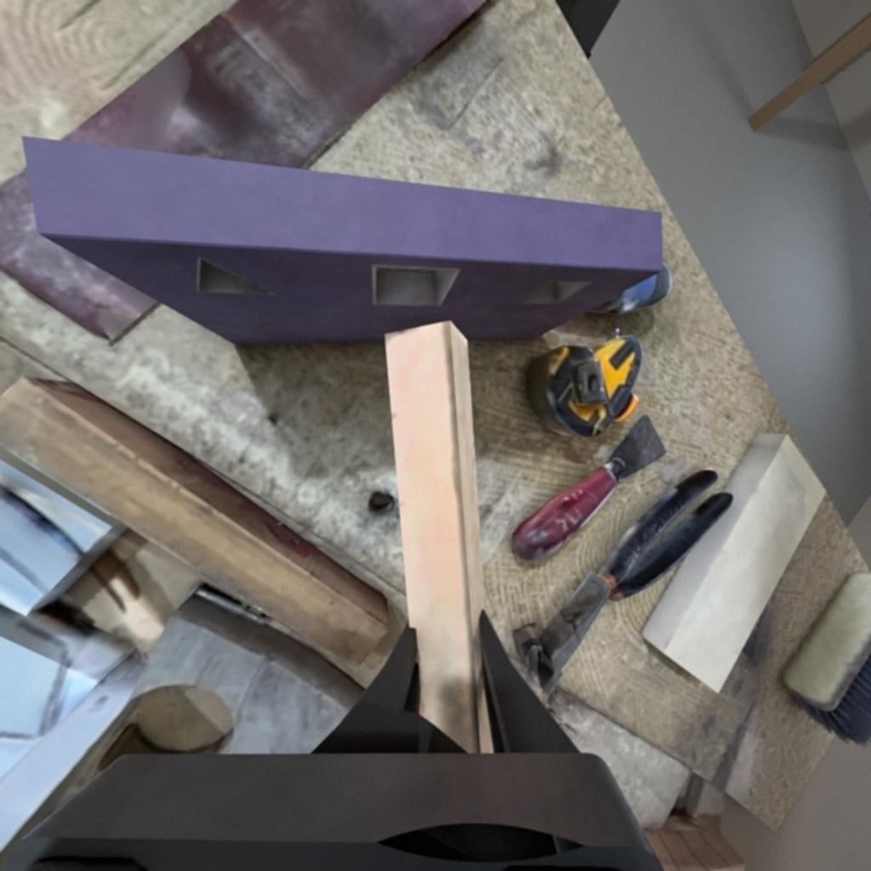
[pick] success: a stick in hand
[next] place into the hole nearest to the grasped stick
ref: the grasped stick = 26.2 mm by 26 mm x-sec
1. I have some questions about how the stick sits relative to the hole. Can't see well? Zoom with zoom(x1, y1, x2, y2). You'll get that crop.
zoom(200, 100, 680, 580)
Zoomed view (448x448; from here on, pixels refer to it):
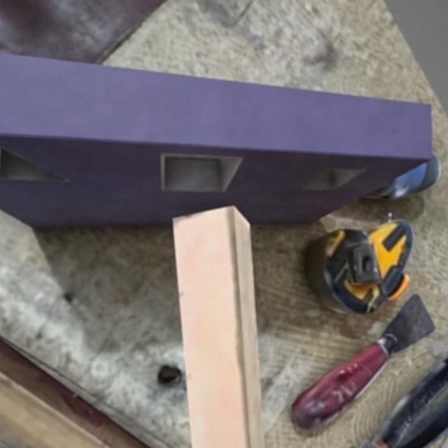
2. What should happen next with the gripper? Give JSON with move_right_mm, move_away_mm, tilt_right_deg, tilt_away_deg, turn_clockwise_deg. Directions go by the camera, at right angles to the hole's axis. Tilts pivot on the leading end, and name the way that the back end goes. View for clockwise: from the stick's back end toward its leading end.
{"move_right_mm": -5.6, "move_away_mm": 10.0, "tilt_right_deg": 0, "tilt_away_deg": 0, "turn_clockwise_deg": 32}
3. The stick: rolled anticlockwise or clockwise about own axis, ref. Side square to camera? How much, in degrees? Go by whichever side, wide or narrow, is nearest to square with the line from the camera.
Anticlockwise, 20°
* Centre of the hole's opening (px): (198,176)
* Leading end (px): (213,221)
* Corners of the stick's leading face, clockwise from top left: (172,218), (233,205), (249,224), (199,232)
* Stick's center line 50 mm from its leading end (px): (222,333)
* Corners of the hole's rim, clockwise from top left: (164,155), (239,159), (222,191), (164,190)
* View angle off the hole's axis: 64°
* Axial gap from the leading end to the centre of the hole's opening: 24.5 mm
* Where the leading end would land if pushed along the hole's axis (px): (209,163)
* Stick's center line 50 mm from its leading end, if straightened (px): (222,333)
